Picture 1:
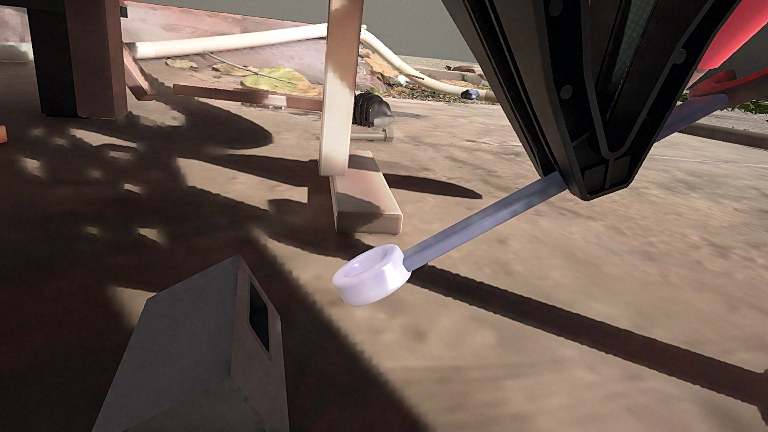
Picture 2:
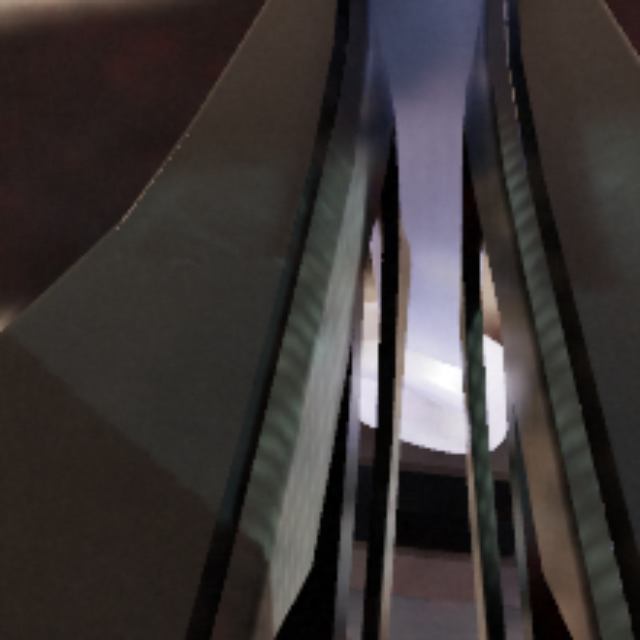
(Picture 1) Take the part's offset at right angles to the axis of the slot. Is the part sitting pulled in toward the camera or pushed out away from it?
Pushed out away from the camera, 2.7 mm.
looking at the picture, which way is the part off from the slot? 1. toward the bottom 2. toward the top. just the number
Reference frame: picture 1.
1
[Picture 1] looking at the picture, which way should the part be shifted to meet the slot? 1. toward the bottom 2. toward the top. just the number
2
